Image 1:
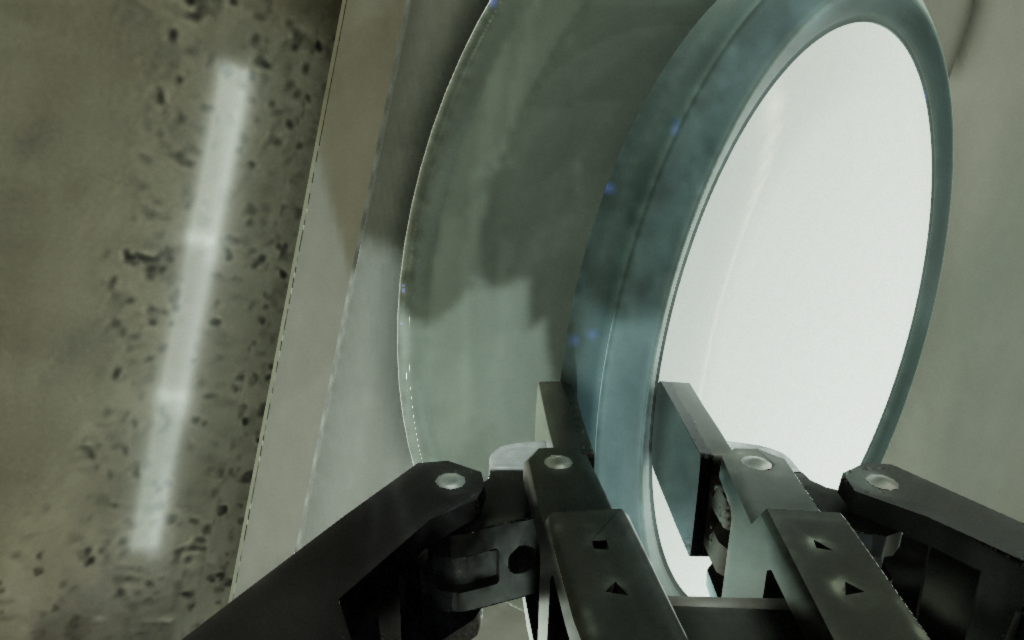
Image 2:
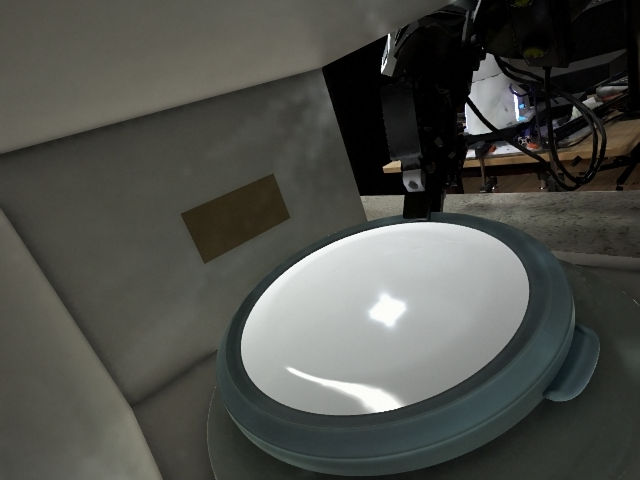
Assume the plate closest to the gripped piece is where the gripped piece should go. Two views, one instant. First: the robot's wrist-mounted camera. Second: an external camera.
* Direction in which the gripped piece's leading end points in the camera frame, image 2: [0.34, 0.85, 0.41]
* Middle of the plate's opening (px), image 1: (737, 266)
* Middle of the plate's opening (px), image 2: (401, 335)
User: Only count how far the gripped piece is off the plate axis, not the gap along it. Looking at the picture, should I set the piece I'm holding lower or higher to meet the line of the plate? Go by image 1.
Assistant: higher
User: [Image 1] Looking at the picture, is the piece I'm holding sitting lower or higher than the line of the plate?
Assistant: lower
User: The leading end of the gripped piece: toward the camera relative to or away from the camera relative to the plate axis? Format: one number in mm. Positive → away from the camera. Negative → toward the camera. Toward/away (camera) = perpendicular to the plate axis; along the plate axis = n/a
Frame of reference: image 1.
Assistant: 2.2
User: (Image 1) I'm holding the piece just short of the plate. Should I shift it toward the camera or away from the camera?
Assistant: I should shift it toward the camera.
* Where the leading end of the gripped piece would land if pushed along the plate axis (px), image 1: (732, 293)
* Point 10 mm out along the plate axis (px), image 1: (762, 273)
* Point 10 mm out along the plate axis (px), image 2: (397, 323)
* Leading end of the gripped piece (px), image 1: (784, 309)
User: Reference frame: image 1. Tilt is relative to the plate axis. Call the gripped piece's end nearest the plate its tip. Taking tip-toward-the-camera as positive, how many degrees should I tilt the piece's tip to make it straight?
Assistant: -5 degrees
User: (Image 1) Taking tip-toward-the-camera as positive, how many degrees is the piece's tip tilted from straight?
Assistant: 5 degrees
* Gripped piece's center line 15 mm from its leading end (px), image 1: (829, 319)
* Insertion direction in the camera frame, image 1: [-0.63, -0.28, 0.72]
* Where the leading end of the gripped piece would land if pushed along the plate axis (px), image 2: (389, 333)
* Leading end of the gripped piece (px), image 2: (381, 308)
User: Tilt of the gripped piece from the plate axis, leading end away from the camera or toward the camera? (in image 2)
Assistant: Away
